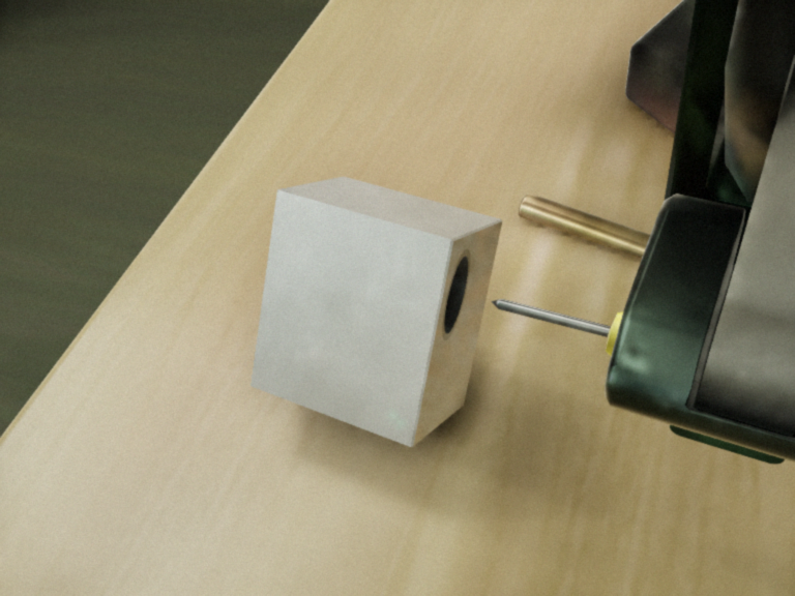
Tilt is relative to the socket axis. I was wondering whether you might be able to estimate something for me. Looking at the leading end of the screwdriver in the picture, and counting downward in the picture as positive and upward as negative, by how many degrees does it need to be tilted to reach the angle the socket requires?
-3°

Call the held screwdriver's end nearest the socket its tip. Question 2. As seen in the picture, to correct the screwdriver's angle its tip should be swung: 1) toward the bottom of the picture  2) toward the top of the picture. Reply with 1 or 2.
2

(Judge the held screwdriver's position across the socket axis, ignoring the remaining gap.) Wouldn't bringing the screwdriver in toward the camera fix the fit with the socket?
No

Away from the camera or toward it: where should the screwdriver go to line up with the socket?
Away from it

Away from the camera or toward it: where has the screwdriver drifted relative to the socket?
Toward it

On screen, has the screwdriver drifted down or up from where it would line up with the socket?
Up

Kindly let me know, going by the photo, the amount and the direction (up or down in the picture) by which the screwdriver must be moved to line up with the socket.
Down, 0.9 mm

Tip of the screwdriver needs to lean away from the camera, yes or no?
No

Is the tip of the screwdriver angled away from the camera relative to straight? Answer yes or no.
yes

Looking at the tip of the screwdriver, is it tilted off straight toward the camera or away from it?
Away
